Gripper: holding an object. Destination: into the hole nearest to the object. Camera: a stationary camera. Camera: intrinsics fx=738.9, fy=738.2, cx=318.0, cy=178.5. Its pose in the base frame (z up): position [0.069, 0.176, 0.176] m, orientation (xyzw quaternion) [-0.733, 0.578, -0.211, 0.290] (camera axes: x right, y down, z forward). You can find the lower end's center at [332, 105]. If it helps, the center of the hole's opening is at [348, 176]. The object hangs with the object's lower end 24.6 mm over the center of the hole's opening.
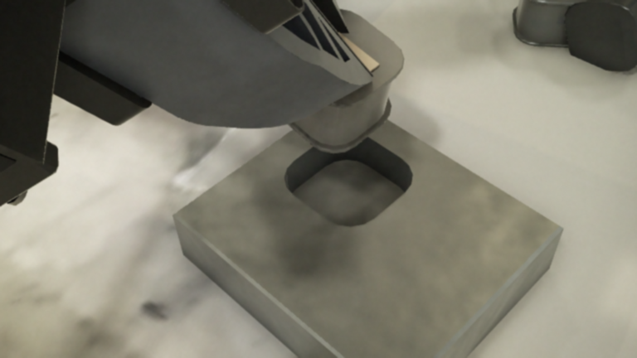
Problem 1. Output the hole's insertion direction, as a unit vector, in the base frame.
[0.00, 0.00, -1.00]
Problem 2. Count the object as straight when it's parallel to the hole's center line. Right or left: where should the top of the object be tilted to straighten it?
left
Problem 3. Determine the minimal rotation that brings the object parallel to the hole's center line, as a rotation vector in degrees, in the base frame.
[-9, 8, 0]
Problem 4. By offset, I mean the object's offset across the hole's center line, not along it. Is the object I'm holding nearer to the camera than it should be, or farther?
It's farther than it should be.
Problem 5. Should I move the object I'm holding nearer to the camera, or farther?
I should move it nearer.
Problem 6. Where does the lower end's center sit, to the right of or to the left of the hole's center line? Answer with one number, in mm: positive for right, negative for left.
-4.4
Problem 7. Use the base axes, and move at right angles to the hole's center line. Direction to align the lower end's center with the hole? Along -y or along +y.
-y
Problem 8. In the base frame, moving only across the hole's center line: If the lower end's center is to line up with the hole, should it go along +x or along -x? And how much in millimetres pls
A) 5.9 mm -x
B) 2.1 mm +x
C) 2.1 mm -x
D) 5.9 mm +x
C
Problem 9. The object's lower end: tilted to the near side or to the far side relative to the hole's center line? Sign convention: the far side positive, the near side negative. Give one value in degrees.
10
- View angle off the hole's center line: 42°
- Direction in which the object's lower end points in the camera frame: [-0.09, 0.53, 0.84]
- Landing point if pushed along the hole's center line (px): [333, 168]
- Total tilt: 12°
